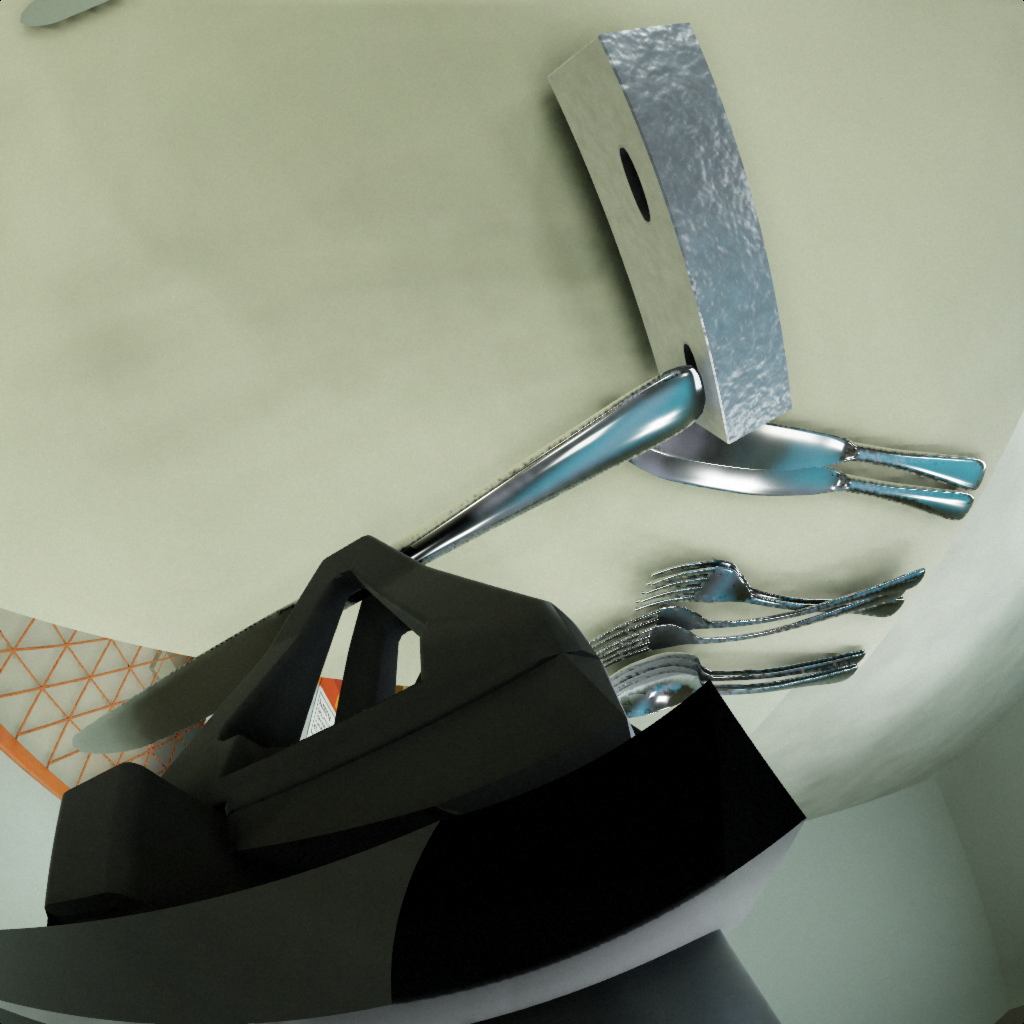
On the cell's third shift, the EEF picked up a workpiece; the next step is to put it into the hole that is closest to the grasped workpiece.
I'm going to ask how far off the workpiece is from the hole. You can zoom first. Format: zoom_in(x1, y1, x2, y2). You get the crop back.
zoom_in(540, 250, 780, 490)
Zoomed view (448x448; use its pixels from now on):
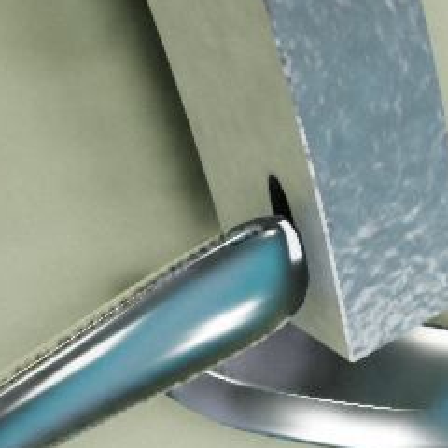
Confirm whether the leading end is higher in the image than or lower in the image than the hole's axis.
Lower
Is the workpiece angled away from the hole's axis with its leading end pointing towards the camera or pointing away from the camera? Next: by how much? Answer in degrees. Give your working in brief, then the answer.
If it were straight, the workpiece would be seen about 64° from end-on
It's seen about 59° from end-on
Its rear end leans 64 - 59 = 5° towards the camera, so its leading end points away from the camera
Final answer: Away, 5°
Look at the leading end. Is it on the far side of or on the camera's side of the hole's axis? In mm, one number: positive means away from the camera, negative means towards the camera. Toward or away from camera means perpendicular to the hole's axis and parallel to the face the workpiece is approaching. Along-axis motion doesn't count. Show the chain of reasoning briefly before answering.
Leading end at (302, 254), hole at (287, 234)
Gap along the axis ≈ 0.1 mm
Pushed straight in, it lands at (303, 254)
Its miss has a component of 4.9 px towards the camera
Scale that way ≈ 2.87 px/mm
Offset = 4.9 / 2.87 = 1.7 mm
Final answer: -1.7
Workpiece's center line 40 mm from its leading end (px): (76, 382)
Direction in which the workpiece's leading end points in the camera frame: [0.86, -0.50, 0.09]
